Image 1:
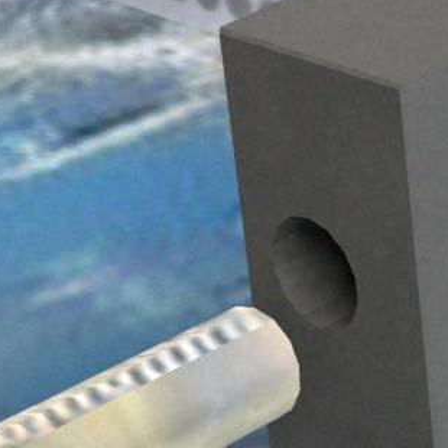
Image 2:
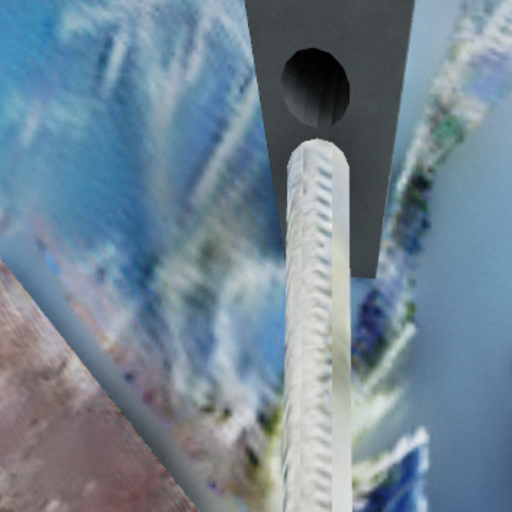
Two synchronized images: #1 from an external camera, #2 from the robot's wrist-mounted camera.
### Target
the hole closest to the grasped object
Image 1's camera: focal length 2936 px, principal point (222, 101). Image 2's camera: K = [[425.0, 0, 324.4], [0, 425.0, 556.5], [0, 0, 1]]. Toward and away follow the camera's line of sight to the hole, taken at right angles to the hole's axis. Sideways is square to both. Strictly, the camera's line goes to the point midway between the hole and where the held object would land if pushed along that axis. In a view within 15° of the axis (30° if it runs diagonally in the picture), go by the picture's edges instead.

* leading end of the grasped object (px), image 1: (257, 362)
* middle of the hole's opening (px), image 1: (314, 274)
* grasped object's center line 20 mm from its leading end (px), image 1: (169, 407)
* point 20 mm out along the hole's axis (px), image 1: (219, 323)
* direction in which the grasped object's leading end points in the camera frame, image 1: [0.66, -0.27, 0.70]
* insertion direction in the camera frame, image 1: [0.74, -0.34, 0.58]
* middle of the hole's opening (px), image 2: (315, 91)
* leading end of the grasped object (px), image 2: (318, 172)
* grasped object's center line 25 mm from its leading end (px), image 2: (318, 248)
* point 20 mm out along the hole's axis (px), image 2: (307, 161)
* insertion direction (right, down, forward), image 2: [0.11, -0.99, 0.04]
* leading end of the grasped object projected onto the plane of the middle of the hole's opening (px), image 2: (324, 122)
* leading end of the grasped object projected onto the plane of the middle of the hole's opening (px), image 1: (329, 323)
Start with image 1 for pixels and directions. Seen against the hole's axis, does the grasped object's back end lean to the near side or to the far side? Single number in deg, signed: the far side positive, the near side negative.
-8.7
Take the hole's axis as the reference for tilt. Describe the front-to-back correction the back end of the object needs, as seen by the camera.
Leaning away from the camera
